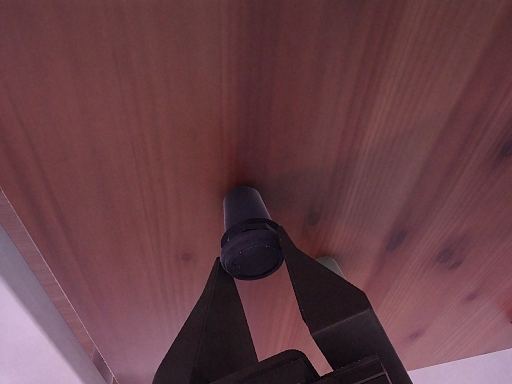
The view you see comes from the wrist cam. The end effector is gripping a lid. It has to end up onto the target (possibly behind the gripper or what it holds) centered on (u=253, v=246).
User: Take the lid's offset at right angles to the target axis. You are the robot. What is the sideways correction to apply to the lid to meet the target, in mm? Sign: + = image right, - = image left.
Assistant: +0.9 mm

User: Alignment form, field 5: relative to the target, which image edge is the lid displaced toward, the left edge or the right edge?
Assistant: Left edge

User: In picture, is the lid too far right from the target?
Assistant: No

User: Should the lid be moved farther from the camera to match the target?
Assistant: Yes

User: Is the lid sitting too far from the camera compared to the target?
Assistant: No
